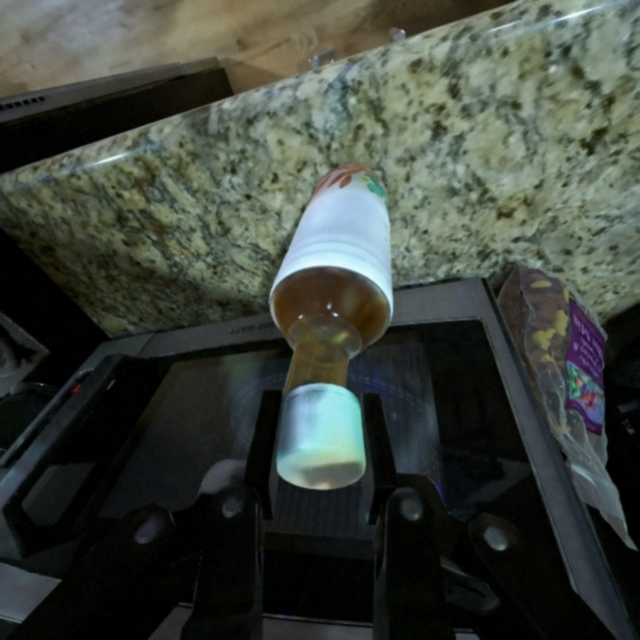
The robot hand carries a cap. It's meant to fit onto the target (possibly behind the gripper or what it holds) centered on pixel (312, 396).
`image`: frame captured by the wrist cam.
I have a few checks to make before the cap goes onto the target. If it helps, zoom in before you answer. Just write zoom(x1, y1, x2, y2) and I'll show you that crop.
zoom(230, 310, 400, 480)
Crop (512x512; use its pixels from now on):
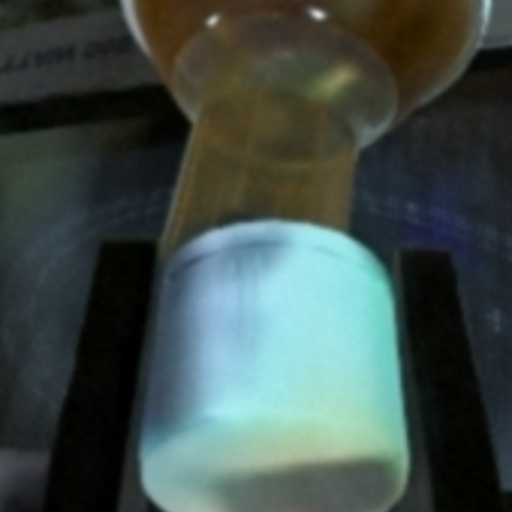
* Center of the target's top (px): (249, 261)
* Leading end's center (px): (275, 295)
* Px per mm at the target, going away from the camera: 4.1
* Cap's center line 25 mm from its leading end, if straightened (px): (244, 497)
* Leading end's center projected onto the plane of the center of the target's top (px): (280, 263)
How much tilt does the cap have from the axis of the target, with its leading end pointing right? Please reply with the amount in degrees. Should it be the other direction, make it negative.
-6.5
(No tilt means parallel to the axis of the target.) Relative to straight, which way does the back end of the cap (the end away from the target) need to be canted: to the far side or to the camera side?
Far side
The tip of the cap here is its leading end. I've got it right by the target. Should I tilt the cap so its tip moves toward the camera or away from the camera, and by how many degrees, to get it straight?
Tip toward the camera, 4.6°
